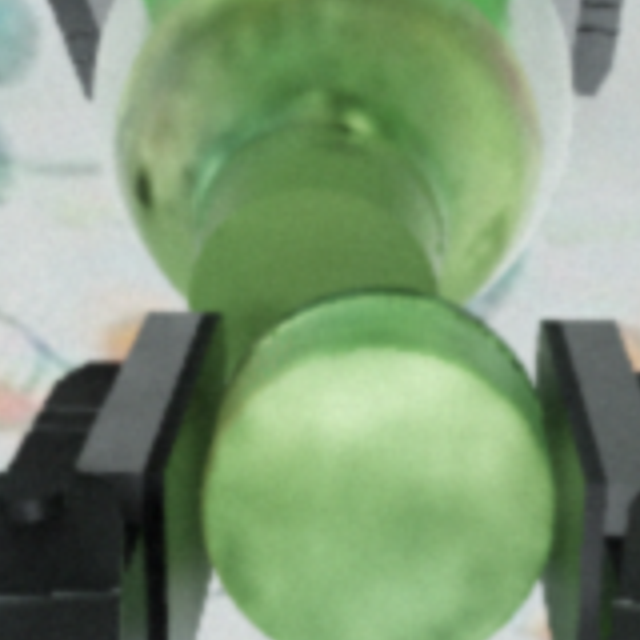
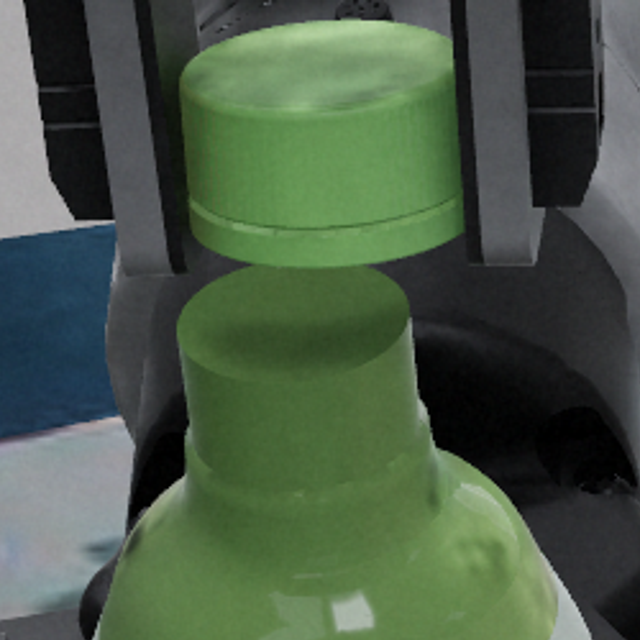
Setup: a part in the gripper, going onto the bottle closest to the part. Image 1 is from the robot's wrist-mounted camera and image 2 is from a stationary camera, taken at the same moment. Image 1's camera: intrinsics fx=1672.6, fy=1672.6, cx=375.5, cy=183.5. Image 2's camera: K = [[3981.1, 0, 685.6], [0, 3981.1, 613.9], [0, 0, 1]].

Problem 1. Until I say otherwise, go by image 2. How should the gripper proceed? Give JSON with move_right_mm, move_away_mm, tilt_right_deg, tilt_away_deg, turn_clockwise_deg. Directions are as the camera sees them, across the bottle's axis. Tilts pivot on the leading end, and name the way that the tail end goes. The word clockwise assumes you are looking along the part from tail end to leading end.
{"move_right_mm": -5.9, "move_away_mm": 7.1, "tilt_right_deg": -2, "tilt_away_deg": -10, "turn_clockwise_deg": 0}
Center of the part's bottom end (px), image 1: [380, 443]
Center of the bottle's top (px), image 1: [313, 305]
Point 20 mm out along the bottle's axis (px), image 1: [301, 406]
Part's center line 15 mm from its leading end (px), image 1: [378, 508]
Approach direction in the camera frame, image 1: [0.02, -0.38, 0.92]
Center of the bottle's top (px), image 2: [293, 318]
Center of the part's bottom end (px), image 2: [336, 216]
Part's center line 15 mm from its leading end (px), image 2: [324, 78]
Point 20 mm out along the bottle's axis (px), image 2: [272, 157]
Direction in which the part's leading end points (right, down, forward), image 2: [0.04, 0.89, 0.44]
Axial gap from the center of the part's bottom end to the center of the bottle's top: 16.2 mm
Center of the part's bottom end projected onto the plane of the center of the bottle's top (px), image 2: [352, 346]
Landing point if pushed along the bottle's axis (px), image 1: [382, 358]
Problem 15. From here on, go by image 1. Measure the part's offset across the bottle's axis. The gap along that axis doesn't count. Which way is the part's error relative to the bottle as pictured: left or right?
Right
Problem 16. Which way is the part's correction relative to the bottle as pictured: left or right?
Left
